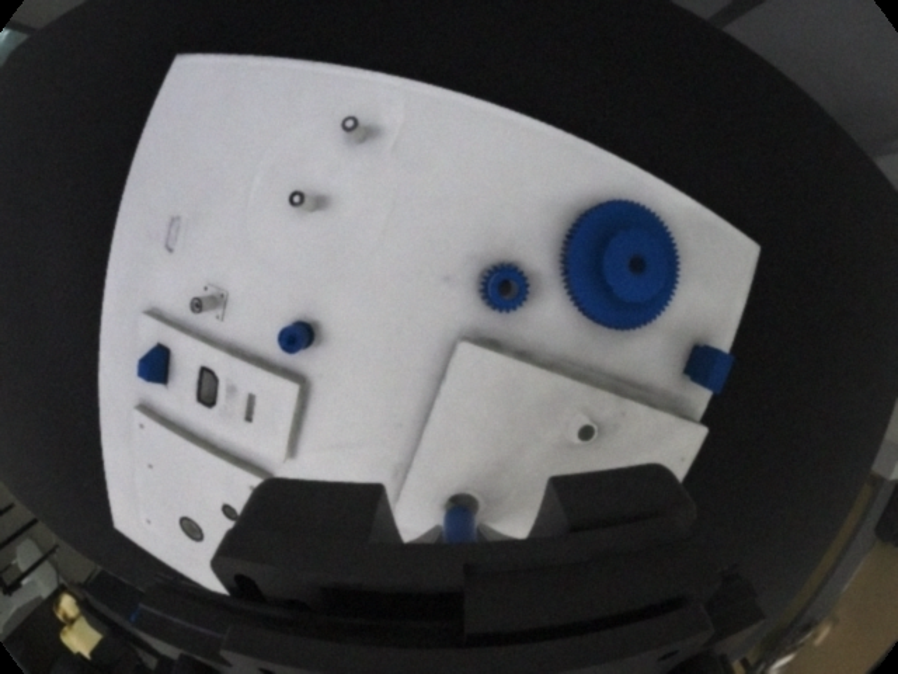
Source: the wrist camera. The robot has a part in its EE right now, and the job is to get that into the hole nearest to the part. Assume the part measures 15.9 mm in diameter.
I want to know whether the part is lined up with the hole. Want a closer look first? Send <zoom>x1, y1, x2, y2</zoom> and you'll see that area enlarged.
<zoom>370, 430, 520, 580</zoom>
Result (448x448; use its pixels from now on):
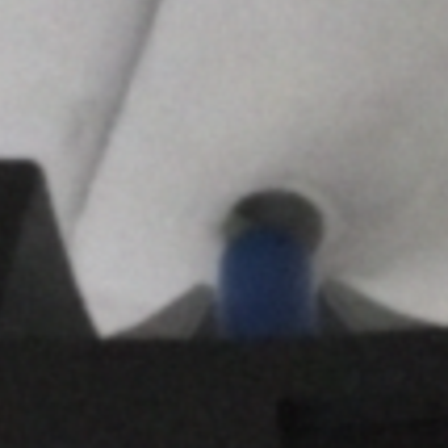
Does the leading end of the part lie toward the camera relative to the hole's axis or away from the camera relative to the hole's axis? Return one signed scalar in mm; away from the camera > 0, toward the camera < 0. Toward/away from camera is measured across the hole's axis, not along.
5.2
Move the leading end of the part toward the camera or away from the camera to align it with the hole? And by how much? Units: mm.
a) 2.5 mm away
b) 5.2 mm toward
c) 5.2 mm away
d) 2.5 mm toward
b
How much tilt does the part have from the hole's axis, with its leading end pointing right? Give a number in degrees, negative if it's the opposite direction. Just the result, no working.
0
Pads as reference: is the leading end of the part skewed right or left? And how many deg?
Right, 1°
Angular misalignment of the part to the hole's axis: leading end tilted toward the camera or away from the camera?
Away
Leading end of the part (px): (265, 267)
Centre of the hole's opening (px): (273, 230)
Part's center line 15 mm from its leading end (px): (266, 305)
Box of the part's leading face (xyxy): [218, 226, 311, 307]
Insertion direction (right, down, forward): [0.01, -0.18, 0.98]
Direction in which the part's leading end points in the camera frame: [0.01, 0.06, 1.00]
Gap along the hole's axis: 4.1 mm
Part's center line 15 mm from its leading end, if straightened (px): (266, 323)
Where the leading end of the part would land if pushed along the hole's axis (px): (265, 253)
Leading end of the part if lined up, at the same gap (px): (274, 244)
